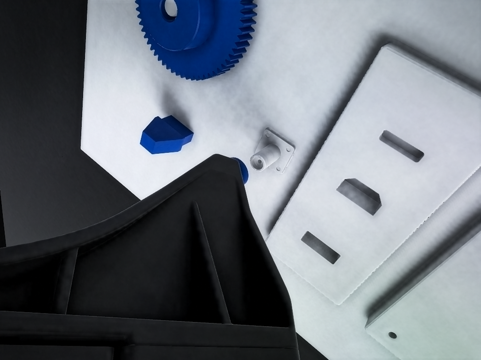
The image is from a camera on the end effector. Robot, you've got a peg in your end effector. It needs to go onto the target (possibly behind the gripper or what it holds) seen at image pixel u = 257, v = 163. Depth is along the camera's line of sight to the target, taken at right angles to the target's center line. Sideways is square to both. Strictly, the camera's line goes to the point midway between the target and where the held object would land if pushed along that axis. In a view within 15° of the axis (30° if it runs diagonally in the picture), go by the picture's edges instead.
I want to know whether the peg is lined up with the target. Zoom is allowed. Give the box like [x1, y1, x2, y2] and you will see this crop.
[190, 110, 290, 210]
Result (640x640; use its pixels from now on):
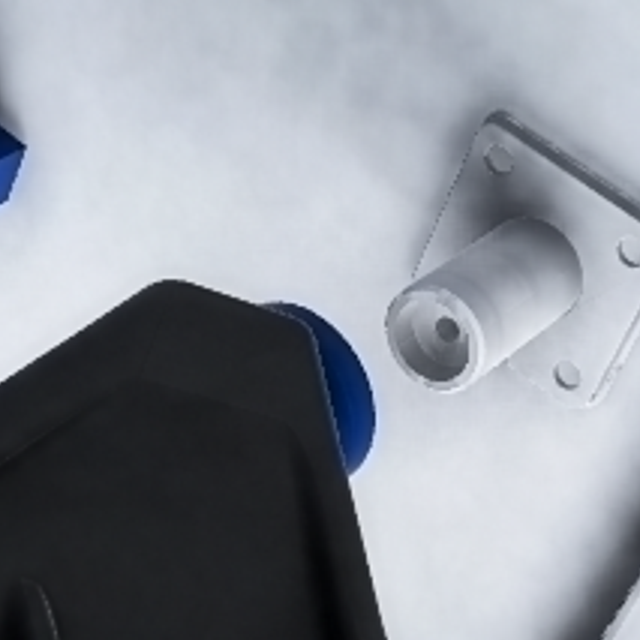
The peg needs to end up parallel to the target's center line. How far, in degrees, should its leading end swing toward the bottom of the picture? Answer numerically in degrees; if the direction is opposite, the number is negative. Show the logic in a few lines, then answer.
Leading end at (299, 393)
10 mm back along its center line: (212, 440)
If it were straight, that would be at (218, 448)
The difference has a component of 9.7 px toward the top of the picture
At about 14.47 px/mm, that's 9.7 / 14.47 = 0.7 mm
Its tail end leans asin(0.7 / 10) = 4° that way, so its leading end points toward the bottom of the picture
Answer: -4
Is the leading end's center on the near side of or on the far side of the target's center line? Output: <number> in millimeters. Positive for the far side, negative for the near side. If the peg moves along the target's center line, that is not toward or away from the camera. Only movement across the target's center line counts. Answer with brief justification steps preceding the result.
Leading end at (299, 393), target at (431, 340)
Gap along the axis ≈ 5.0 mm
Pushed straight on, it lands at (336, 367)
Its miss has a component of 93.1 px to the far side
Scale that way ≈ 10.51 px/mm
Offset = 93.1 / 10.51 = 8.9 mm
Answer: 8.9
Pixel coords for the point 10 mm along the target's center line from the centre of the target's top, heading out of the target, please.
(356, 394)
